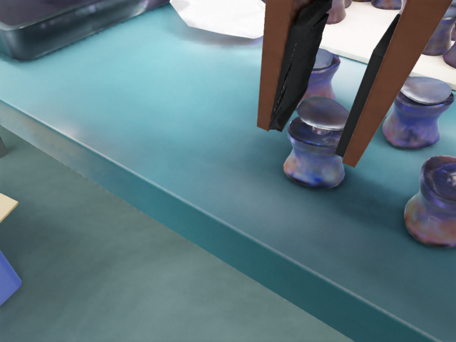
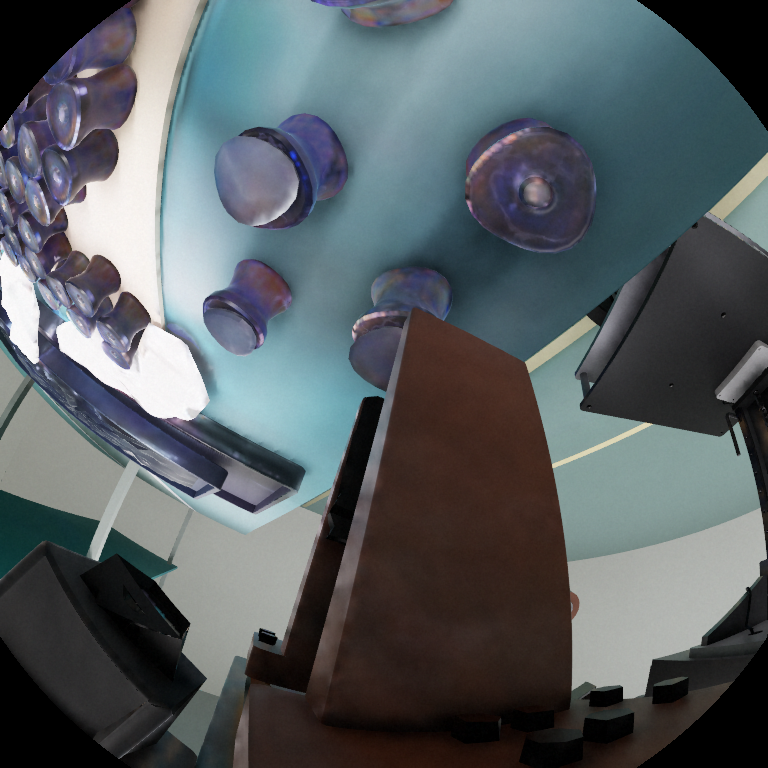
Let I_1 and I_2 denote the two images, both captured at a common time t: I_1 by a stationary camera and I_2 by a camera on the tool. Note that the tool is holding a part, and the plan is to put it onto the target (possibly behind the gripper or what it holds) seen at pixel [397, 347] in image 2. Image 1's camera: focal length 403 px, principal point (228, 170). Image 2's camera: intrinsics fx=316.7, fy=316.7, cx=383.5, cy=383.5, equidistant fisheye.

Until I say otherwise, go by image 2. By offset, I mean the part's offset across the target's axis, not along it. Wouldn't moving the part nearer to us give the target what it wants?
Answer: No

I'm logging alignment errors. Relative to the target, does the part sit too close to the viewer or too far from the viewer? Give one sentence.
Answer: It sits too close to the viewer.

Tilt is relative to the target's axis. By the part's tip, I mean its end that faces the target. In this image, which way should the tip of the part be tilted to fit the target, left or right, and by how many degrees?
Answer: Left, 3 degrees

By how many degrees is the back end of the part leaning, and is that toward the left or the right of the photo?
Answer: 3°, toward the left.

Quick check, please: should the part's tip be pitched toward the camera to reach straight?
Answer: Yes

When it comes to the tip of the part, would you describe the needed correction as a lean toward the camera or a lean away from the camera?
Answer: Toward

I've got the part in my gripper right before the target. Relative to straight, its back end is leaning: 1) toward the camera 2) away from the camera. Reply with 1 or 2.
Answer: 1
